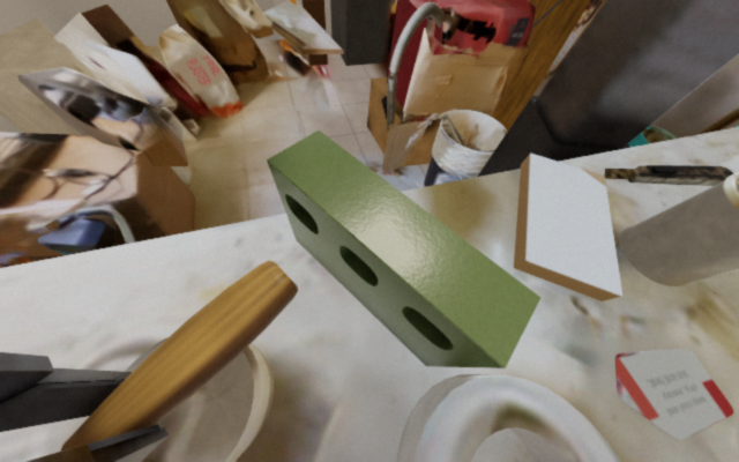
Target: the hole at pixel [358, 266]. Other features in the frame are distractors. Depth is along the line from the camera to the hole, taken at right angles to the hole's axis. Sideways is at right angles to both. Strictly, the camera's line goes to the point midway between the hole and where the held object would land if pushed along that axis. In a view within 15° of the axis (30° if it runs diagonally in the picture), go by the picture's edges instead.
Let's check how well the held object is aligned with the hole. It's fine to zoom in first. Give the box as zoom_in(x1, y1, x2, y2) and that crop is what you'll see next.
zoom_in(90, 50, 500, 460)
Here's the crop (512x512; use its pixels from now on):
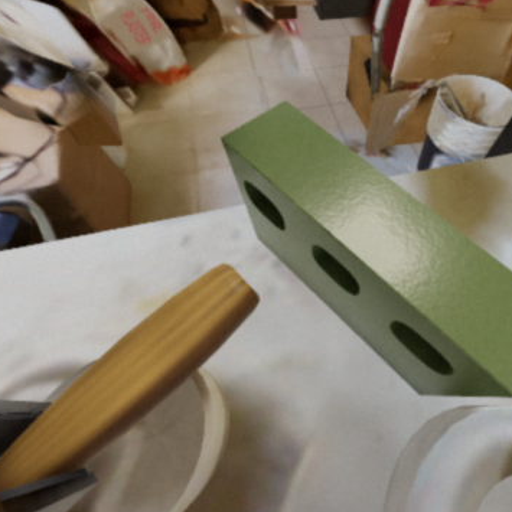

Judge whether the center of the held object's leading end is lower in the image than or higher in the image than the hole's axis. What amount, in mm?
24.8 mm higher

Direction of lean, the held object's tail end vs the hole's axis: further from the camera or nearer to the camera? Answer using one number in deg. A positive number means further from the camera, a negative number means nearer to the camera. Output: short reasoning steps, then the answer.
If it were straight, the held object would be seen about 86° from end-on
It's seen about 90° from end-on
Its tail end leans 90 - 86 = 4° further from the camera, so its leading end points nearer to the camera
Final answer: 4
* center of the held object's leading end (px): [244, 279]
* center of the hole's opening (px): [334, 270]
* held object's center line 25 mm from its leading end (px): [196, 322]
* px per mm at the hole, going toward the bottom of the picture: 2.1
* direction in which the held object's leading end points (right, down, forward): [0.68, -0.65, 0.35]
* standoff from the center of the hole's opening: 32.7 mm
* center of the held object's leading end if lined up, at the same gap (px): [282, 321]
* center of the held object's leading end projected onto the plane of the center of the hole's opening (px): [298, 234]
